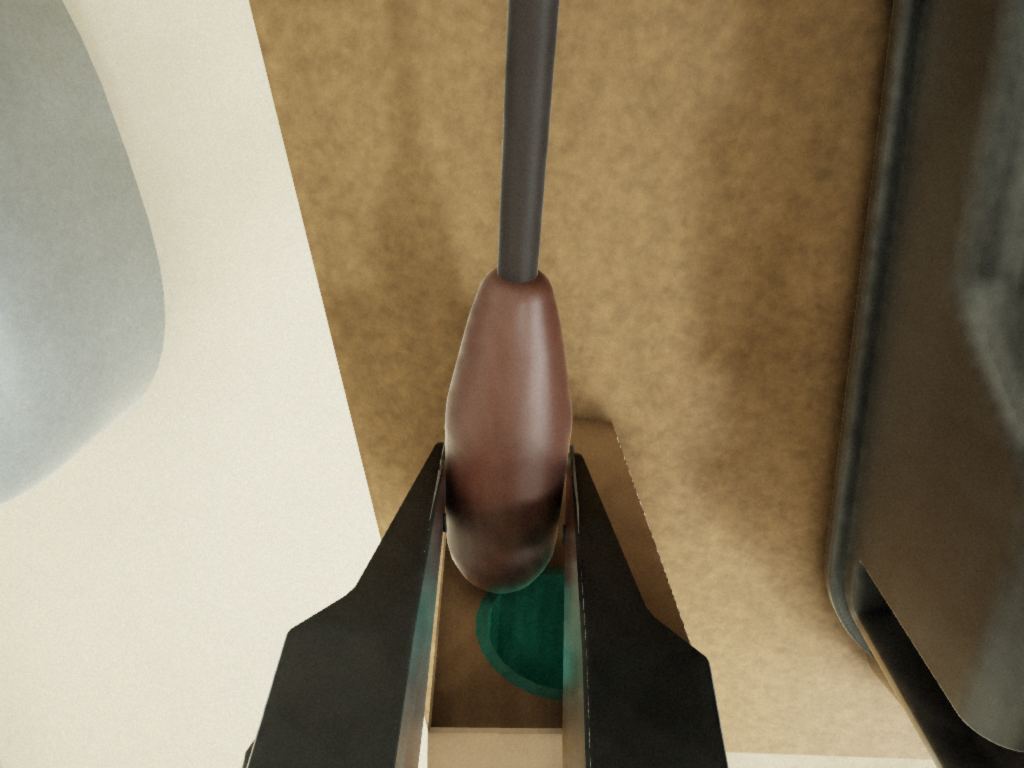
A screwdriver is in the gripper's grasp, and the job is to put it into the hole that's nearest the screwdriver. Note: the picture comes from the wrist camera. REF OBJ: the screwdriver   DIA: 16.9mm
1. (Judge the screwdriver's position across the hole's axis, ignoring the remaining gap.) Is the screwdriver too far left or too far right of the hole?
left
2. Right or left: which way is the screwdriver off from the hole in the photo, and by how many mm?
Left, 10.3 mm
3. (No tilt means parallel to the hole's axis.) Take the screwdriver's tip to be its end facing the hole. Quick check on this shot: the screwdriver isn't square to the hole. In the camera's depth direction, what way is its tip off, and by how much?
Away from the camera, 10.1°
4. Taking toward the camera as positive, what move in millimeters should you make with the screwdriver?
9.1 mm
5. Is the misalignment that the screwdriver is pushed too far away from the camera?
Yes
